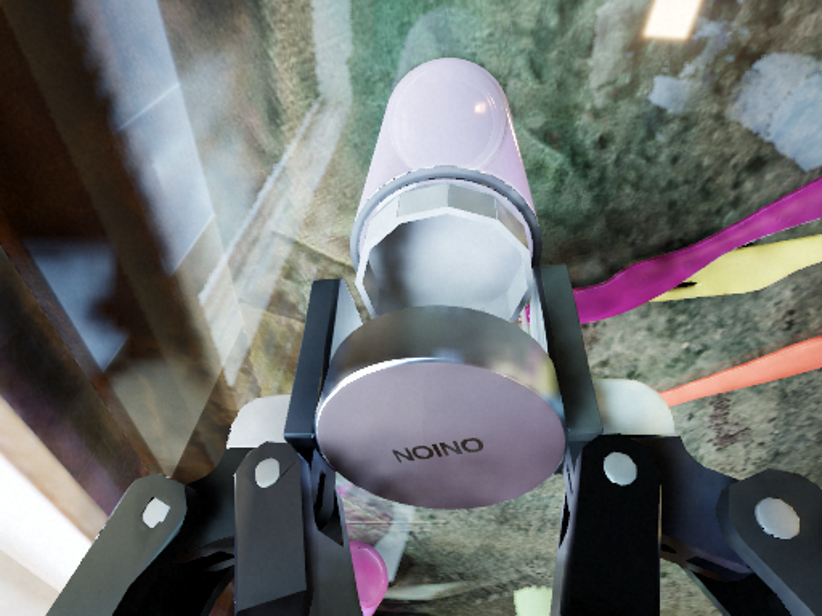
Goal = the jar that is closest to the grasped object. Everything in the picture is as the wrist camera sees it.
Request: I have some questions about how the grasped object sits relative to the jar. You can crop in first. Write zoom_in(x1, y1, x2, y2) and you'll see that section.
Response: zoom_in(260, 90, 710, 540)
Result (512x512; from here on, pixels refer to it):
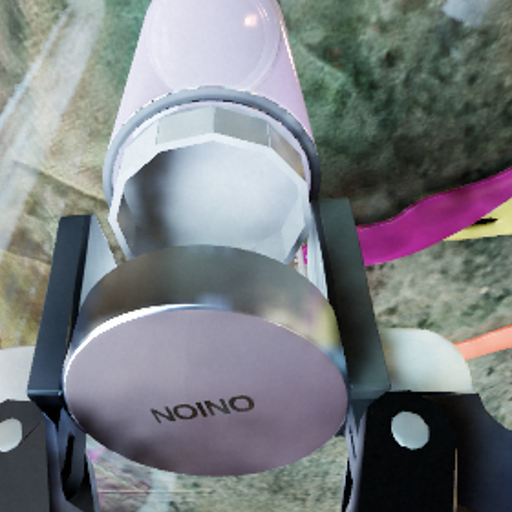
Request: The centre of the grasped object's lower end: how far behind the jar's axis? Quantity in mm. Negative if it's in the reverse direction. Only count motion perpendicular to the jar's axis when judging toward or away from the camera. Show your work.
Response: Leading end at (205, 343), jar at (209, 222)
Gap along the axis ≈ 20.7 mm
Pushed straight on, it lands at (207, 258)
Its miss has a component of 36.5 px away from the viewer
Scale that way ≈ 3.9 px/mm
Offset = 36.5 / 3.9 = 9.4 mm
=> 9.4
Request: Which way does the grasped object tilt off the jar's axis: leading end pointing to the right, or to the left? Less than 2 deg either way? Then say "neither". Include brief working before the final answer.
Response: Leading end at (205, 343)
10 mm back along its center line: (203, 393)
If it were straight, that would be at (204, 394)
The difference has a component of 1.1 px to the left
At about 6.48 px/mm, that's 1.1 / 6.48 = 0.2 mm
Its rear end leans asin(0.2 / 10) = 1° that way, so its leading end points to the right
=> neither
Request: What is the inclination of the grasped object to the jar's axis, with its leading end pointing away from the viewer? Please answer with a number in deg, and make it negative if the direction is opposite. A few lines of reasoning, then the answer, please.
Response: If it were straight, the grasped object would be seen about 52° from end-on
It's seen about 50° from end-on
Its rear end leans 52 - 50 = 2° toward the viewer, so its leading end points away from the viewer
=> 2
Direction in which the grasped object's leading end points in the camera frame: [0.08, -0.64, 0.77]
